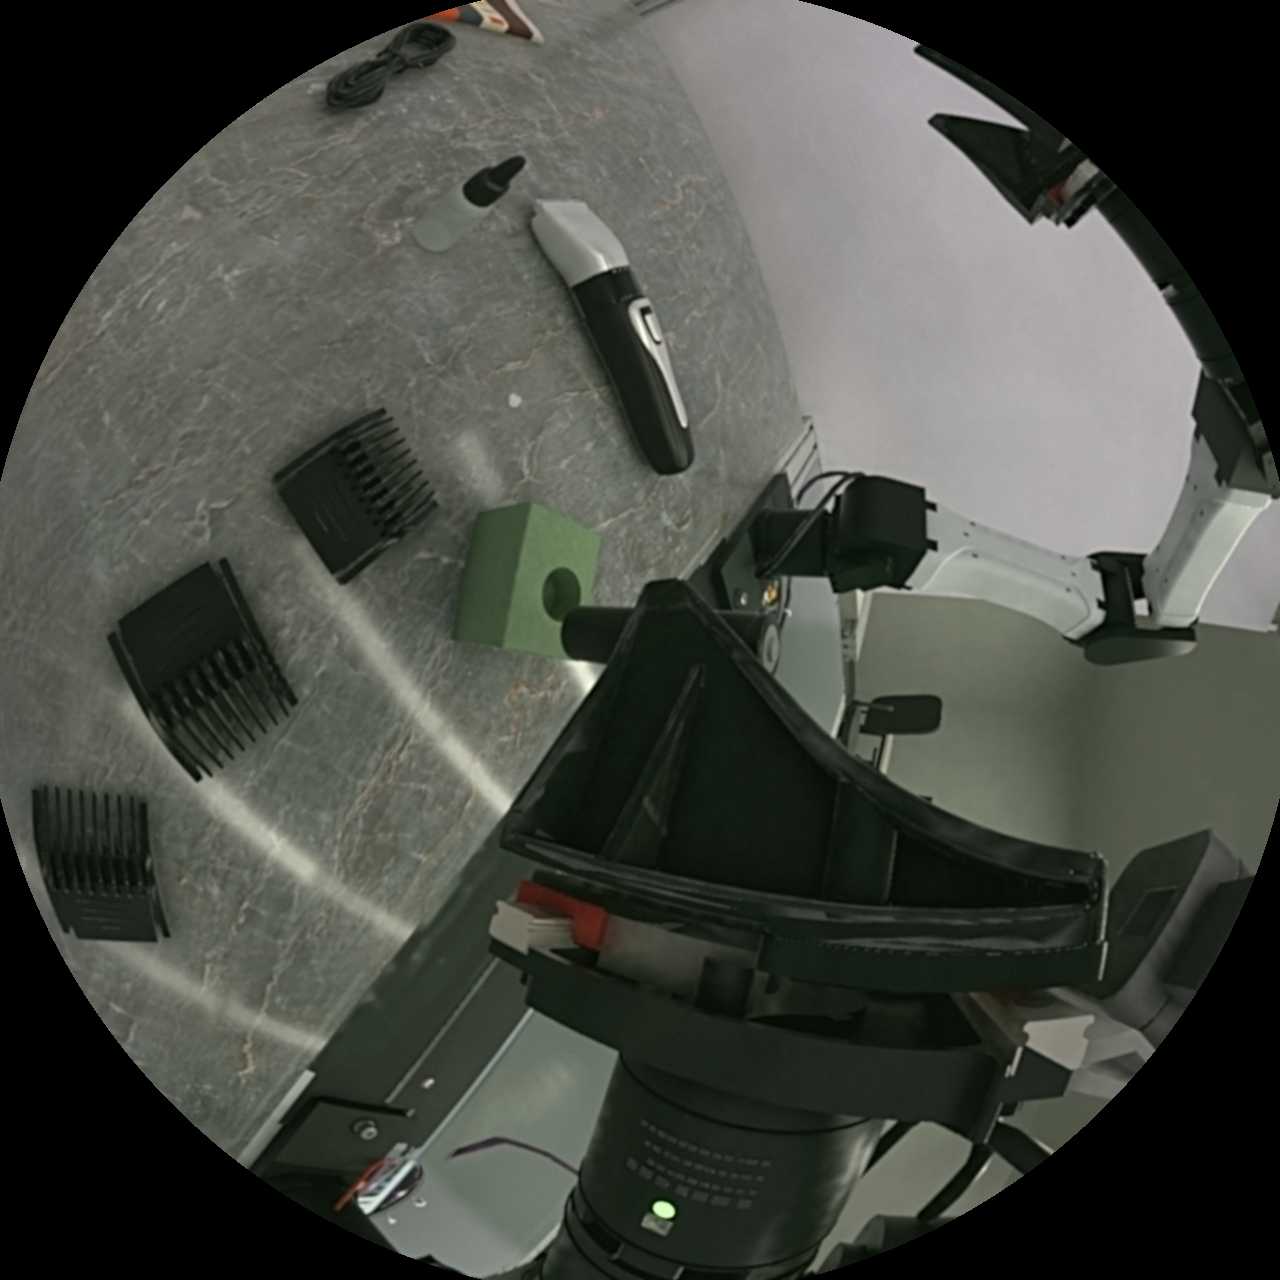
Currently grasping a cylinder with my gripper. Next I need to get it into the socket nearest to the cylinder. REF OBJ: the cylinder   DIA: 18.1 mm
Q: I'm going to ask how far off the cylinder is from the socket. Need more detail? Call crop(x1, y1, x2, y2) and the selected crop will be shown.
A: crop(430, 520, 660, 750)
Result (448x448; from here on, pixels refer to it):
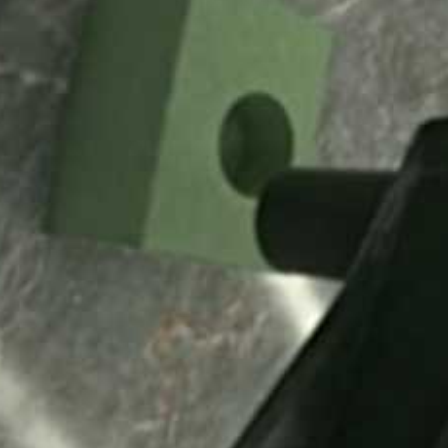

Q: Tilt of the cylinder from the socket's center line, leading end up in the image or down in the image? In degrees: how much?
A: 1 deg down

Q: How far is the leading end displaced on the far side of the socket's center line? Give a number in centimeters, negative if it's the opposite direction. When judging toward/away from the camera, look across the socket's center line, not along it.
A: -1.21

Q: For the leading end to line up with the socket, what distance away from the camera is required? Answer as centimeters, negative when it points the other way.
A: 1.21

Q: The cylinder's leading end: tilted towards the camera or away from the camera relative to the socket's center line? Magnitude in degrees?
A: 1 deg towards
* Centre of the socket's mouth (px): (257, 145)
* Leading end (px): (288, 220)
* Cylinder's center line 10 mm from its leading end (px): (334, 224)
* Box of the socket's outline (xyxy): [217, 91, 294, 199]
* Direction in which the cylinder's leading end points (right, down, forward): [-0.82, -0.07, 0.56]
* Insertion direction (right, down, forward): [-0.81, -0.08, 0.58]
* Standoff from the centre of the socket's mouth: 2.09 cm
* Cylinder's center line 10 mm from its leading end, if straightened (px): (333, 224)
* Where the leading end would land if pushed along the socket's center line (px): (206, 212)
